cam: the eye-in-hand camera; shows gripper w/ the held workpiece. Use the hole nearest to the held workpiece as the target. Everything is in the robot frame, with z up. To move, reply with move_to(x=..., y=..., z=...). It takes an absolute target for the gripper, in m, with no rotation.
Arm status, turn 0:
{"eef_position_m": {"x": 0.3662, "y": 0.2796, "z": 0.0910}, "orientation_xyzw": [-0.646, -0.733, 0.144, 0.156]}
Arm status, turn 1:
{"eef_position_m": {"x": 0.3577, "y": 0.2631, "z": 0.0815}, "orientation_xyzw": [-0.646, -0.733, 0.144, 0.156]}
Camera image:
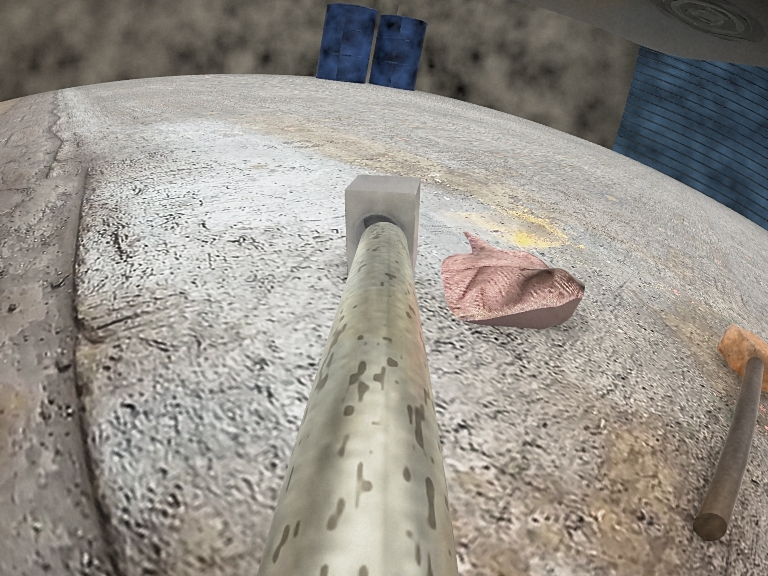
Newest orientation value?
[-0.646, -0.733, 0.144, 0.156]

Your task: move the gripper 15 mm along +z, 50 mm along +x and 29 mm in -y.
move_to(x=0.4077, y=0.2341, z=0.0965)
